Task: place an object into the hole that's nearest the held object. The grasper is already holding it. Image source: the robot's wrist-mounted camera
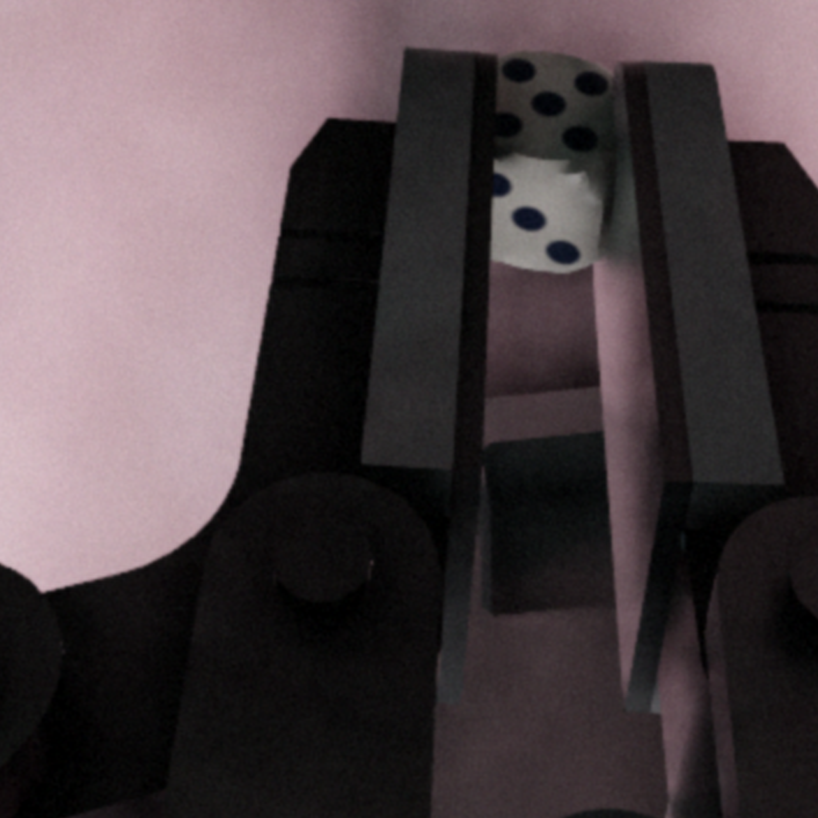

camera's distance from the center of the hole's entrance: 16.5 cm
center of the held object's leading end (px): [536, 213]
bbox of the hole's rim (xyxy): [479, 424, 690, 616]
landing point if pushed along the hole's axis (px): [584, 497]
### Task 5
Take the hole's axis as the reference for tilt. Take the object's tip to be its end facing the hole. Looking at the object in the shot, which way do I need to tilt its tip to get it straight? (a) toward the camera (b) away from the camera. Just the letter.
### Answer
a
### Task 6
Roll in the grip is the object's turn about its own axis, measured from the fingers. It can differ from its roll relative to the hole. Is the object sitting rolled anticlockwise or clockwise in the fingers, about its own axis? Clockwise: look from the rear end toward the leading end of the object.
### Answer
clockwise
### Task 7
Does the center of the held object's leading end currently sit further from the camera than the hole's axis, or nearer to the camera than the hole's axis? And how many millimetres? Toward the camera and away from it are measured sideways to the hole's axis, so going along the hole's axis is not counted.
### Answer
further, 1.7 mm
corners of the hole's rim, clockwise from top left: [479, 443], [670, 424], [690, 596], [481, 616]
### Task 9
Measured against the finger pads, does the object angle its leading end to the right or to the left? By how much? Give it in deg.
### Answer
0.0 degrees
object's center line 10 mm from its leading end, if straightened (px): [519, 113]
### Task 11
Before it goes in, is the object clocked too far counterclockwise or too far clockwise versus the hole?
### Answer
clockwise
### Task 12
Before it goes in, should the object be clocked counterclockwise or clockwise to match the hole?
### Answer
counterclockwise
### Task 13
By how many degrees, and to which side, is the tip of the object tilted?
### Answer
10.7° to the left
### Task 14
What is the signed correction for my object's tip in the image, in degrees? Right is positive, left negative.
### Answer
10.7°
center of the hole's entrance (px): [579, 516]
